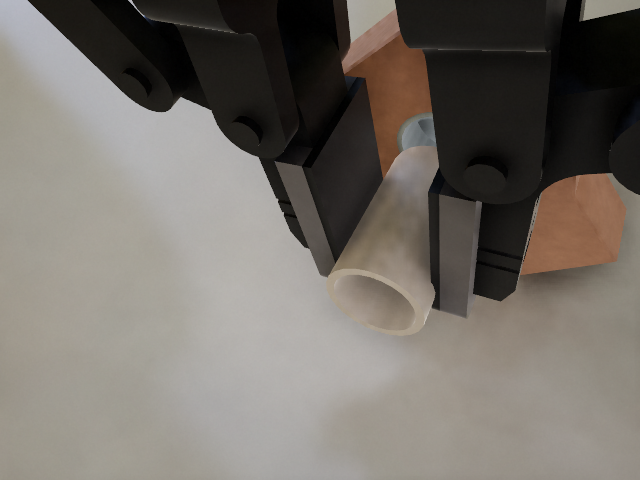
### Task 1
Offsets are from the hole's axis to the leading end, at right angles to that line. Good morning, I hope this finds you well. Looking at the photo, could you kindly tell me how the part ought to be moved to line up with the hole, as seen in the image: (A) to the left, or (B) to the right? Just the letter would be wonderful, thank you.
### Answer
A

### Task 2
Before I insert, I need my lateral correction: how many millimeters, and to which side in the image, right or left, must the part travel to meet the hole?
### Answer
1 mm, left

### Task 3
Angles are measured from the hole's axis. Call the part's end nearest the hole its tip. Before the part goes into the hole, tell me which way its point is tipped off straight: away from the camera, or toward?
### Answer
Away

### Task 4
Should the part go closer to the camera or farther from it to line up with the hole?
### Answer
Farther

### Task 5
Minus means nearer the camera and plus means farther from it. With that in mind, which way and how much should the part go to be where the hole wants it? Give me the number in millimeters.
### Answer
+6 mm
